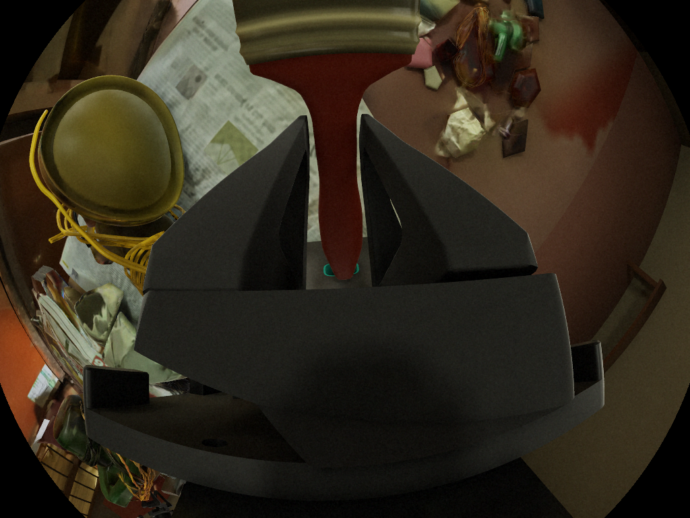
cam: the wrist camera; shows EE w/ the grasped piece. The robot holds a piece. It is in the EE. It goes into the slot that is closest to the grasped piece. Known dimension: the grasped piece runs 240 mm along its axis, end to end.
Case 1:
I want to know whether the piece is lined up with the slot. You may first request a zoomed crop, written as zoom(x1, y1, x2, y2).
zoom(260, 170, 420, 330)
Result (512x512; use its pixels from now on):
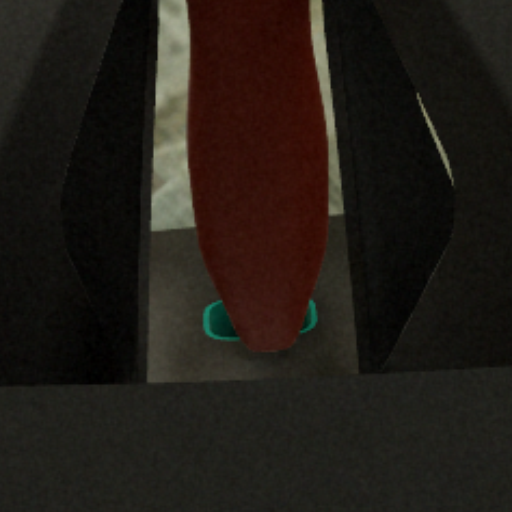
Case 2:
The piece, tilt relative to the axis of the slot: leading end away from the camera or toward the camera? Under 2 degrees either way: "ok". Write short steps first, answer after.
If it were straight, the piece would be seen about 38° from end-on
It's seen about 30° from end-on
Its back end leans 38 - 30 = 8° toward the camera, so its leading end points away from the camera
Final answer: Away
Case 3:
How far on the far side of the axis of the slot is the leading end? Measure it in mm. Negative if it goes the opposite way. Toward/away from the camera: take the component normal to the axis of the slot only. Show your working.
Leading end at [269, 345], slot at [259, 316]
Gap along the axis ≈ 3.2 mm
Pushed straight in, it lands at [270, 354]
Its miss has a component of 38.7 px toward the camera
Scale that way ≈ 3.46 px/mm
Offset = 38.7 / 3.46 = 11.2 mm
Final answer: -11.2
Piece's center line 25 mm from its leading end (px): [265, 281]
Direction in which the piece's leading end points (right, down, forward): [0.03, 0.56, 0.83]
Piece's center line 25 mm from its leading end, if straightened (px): [264, 266]
